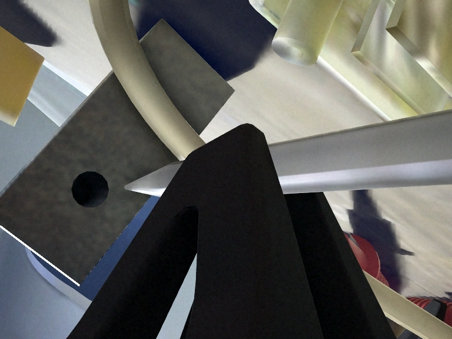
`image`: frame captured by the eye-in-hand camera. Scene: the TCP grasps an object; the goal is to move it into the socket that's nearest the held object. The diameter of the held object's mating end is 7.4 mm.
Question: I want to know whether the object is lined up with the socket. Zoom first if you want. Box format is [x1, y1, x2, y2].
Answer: [30, 80, 210, 260]
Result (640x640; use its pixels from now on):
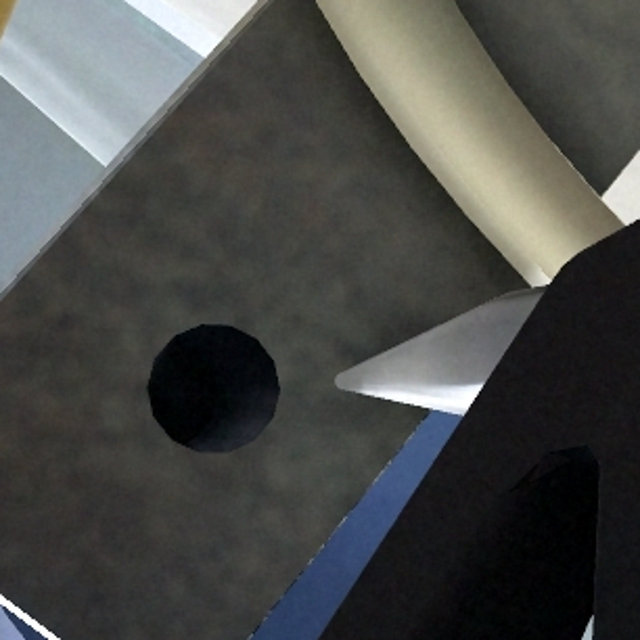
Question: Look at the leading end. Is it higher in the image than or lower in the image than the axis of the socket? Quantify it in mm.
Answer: Higher, 0.3 mm
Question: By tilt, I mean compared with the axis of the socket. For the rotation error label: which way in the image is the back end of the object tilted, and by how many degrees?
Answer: Right, 14°
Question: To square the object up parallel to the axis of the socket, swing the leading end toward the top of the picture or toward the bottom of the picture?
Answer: Up
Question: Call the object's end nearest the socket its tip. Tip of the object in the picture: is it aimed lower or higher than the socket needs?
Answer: lower
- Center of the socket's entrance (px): (214, 388)
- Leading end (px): (342, 380)
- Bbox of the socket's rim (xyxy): [148, 324, 279, 452]
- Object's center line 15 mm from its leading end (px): (473, 364)
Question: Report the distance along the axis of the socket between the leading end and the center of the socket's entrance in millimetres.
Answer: Hard to tell from nearly end-on: roughly 3 to 17 mm. A look from the side would help.
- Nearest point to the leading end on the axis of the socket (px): (256, 385)
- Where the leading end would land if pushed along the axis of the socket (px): (293, 384)
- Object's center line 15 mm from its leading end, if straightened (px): (411, 375)
